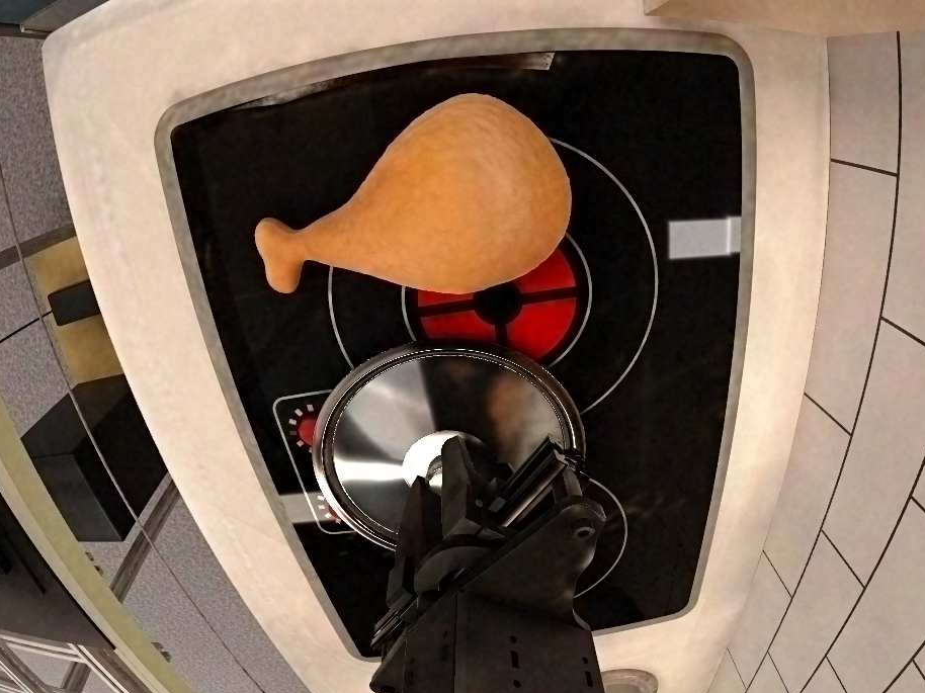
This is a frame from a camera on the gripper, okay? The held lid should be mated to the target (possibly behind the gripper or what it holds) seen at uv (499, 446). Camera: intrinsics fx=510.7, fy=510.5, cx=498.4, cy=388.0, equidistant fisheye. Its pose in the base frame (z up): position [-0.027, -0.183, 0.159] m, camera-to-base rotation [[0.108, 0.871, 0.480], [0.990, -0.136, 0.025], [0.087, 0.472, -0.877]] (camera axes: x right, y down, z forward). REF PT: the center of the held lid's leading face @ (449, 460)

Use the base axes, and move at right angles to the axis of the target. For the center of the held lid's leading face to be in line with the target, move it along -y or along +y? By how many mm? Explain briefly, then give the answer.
Move right ≈ 18.9 mm, along [0.07, 1.00, 0.00]
Move farther from the camera ≈ -1.4 mm, along [1.00, -0.07, 0.00]
y: 18.9 × 1.0 + -1.4 × -0.07 = 19.0 mm
Answer: +y, 19.0 mm
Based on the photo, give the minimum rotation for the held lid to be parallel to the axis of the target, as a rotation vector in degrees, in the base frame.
[1, -1, 0]
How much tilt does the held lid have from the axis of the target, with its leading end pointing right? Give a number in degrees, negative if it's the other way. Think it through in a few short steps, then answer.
Leading end at (449, 460)
10 mm back along its center line: (449, 477)
If it were straight, that would be at (449, 477)
The difference has a component of 0.4 px right
At about 2.87 px/mm, that's 0.4 / 2.87 = 0.1 mm
Its rear end leans asin(0.1 / 10) = 1° that way, so its leading end points left
Answer: -1
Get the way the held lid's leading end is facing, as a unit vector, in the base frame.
[-0.01, -0.01, -1.00]
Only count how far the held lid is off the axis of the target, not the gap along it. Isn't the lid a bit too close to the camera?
No
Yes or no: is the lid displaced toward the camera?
No
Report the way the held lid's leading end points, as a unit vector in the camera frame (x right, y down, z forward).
[-0.10, -0.48, 0.87]
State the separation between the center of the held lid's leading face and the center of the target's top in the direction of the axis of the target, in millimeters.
4.4 mm
